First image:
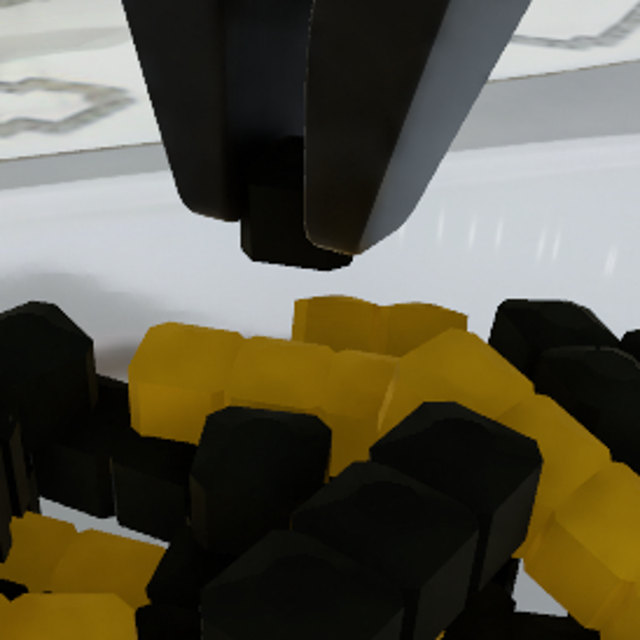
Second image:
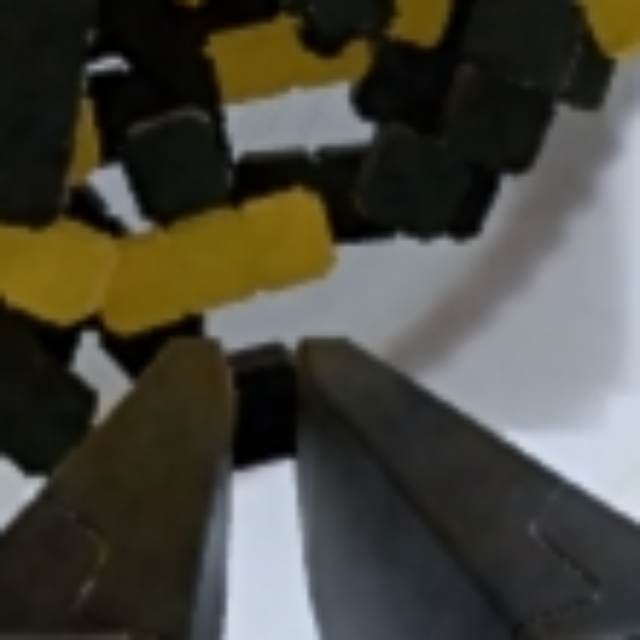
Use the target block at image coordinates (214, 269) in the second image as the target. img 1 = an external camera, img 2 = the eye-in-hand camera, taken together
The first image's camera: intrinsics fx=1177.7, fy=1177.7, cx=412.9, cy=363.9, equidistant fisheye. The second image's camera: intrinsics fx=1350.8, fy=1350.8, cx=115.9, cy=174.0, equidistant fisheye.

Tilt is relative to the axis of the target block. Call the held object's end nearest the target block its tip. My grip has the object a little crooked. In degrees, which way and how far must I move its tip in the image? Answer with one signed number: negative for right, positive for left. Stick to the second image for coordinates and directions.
-3°
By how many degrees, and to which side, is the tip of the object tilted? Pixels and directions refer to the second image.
3° to the left
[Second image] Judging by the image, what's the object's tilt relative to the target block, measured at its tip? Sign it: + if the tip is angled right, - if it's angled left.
-3°
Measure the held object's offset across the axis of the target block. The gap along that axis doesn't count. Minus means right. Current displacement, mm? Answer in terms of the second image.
-2.4 mm
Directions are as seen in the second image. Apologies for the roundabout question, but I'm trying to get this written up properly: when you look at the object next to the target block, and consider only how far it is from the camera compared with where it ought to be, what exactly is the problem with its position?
It's too far from the camera
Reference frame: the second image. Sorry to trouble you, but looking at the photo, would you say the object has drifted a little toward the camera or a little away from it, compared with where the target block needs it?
away
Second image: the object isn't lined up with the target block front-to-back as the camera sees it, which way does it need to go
forward, toward the camera
